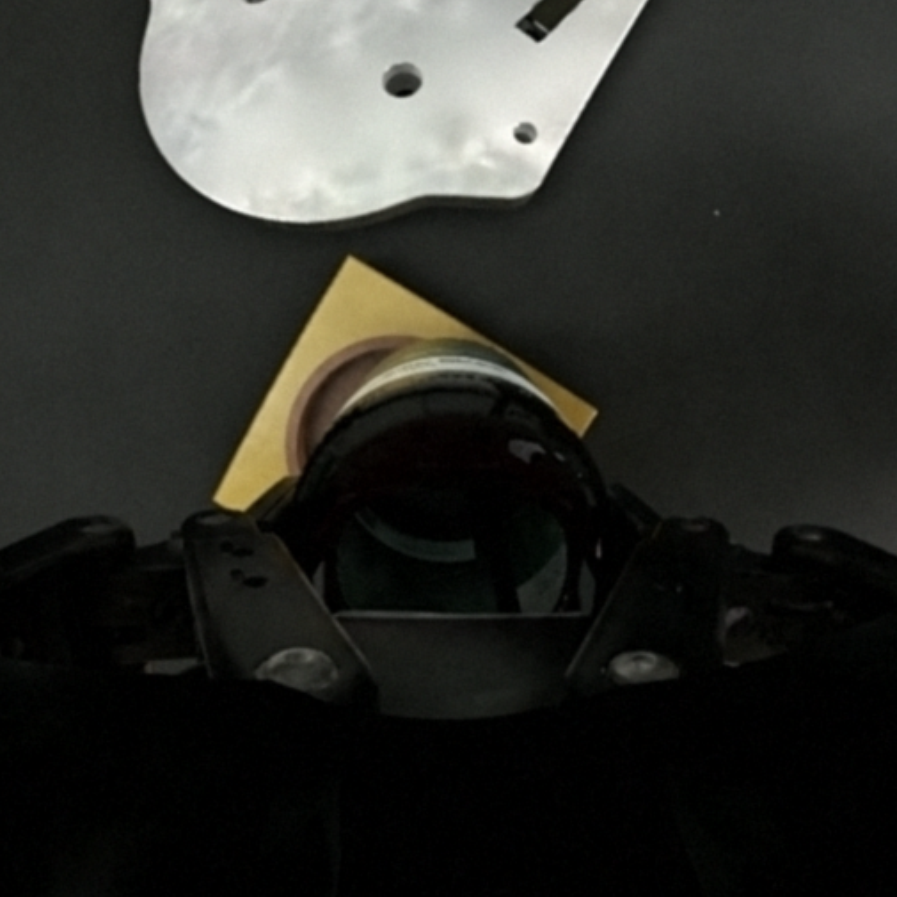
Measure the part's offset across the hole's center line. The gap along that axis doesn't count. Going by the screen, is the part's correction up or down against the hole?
The correction is down on the screen.

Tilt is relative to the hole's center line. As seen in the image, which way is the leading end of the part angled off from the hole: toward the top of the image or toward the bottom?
top

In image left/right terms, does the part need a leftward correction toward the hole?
Yes
